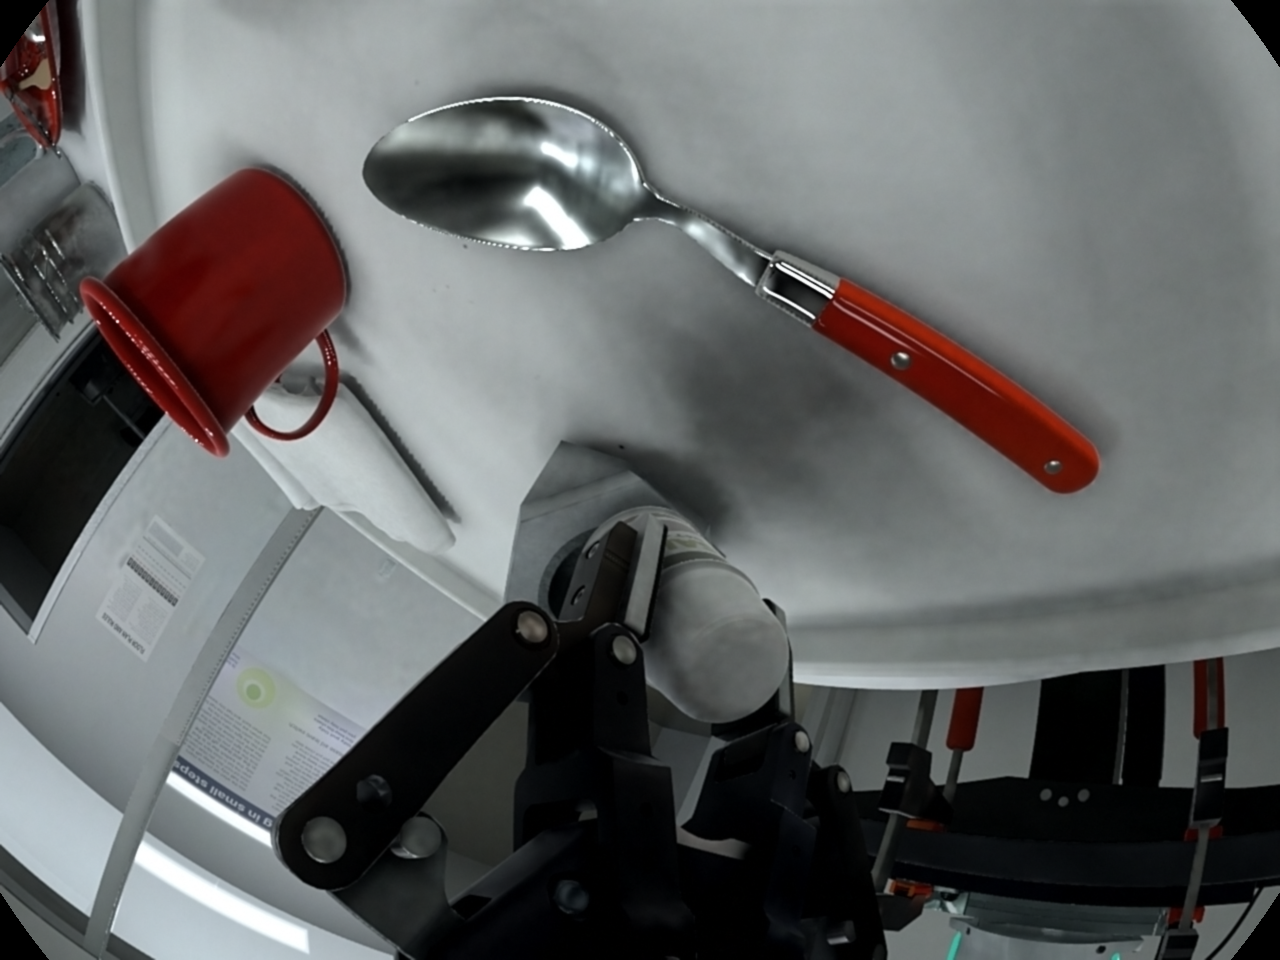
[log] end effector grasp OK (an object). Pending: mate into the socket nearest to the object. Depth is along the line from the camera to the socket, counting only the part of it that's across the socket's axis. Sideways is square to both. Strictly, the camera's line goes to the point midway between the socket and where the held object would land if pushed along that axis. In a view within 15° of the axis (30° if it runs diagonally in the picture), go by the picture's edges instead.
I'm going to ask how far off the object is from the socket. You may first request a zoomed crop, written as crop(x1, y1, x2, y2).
crop(480, 370, 820, 710)
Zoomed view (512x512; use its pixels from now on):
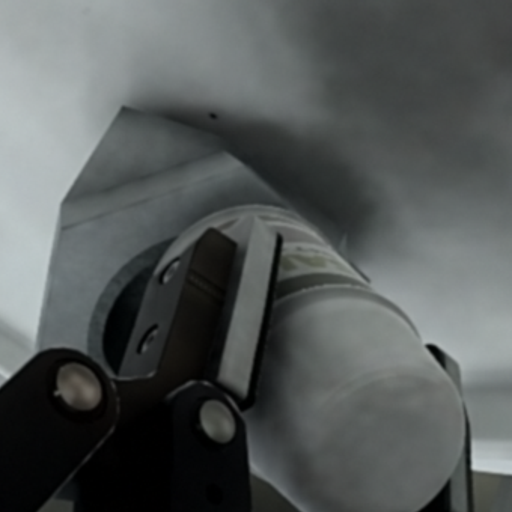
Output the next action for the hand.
Swing the object's back end 2.9° left, pivoting on its leading end. Shift the object 13.1 mm left and 5.2 mm farther from the camera. Then push it straight in.
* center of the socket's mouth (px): (203, 344)
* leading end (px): (248, 306)
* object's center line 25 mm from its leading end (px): (284, 345)
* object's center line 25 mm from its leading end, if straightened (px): (278, 348)
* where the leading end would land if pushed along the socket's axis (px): (242, 298)
